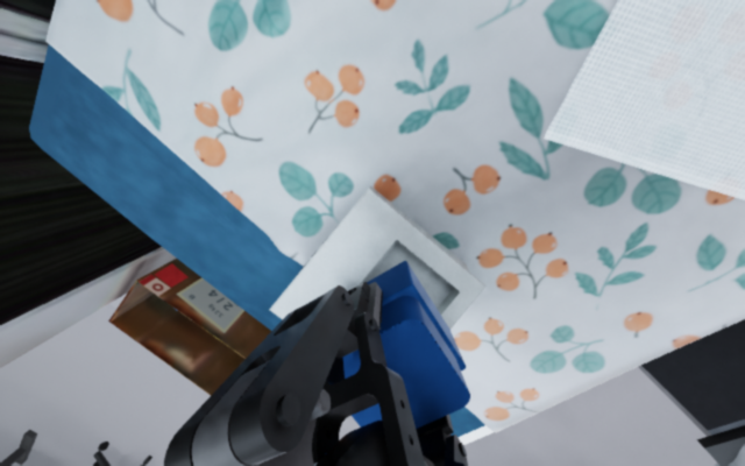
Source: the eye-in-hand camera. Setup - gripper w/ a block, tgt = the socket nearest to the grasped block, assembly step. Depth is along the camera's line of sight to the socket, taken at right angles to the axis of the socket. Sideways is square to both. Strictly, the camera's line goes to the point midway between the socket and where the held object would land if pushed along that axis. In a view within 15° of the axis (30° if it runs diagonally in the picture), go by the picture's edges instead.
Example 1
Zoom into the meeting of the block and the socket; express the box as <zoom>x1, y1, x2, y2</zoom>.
<zoom>300, 190, 560, 450</zoom>
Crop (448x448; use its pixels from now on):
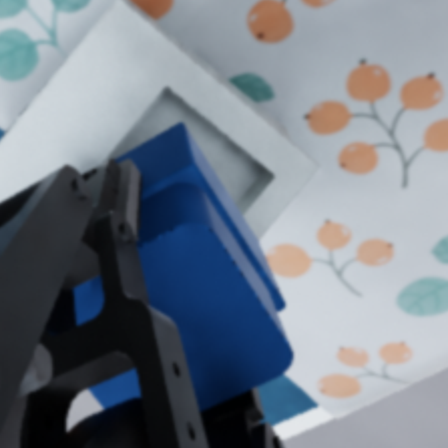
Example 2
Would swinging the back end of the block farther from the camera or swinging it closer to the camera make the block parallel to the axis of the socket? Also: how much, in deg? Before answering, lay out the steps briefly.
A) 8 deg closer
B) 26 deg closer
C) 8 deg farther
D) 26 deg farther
Leading end at (154, 217)
30 mm back along its center line: (158, 267)
If it were straight, that would be at (166, 252)
The difference has a component of 11.1 px farther from the camera
At about 2.75 px/mm, that's 11.1 / 2.75 = 4.0 mm
Its back end leans asin(4.0 / 30) = 8° that way, so its leading end points closer to the camera
Answer: A
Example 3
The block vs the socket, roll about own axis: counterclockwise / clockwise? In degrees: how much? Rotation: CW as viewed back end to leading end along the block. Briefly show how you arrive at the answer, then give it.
Across its leading end, its midline runs from (91, 251) to (221, 181)
Matched to the socket, that would run from (107, 266) to (206, 164)
So it's rolled about 18° clockwise
Answer: Clockwise, 18 deg
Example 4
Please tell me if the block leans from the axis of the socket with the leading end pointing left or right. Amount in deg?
Right, 9 deg
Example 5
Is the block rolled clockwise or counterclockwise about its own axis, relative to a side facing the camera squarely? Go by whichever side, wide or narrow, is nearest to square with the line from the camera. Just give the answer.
Counterclockwise
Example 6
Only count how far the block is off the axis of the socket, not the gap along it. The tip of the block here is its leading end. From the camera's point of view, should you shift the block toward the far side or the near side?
The near side
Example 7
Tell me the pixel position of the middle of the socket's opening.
(175, 187)
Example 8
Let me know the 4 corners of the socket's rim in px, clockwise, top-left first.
(166, 85), (276, 175), (184, 286), (71, 200)
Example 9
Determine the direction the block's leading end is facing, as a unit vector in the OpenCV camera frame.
[0.03, -0.26, 0.97]
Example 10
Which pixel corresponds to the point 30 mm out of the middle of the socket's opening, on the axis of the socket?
(190, 215)
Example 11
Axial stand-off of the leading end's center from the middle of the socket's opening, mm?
9.1 mm
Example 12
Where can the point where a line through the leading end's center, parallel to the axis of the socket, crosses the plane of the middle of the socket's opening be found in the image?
(152, 209)
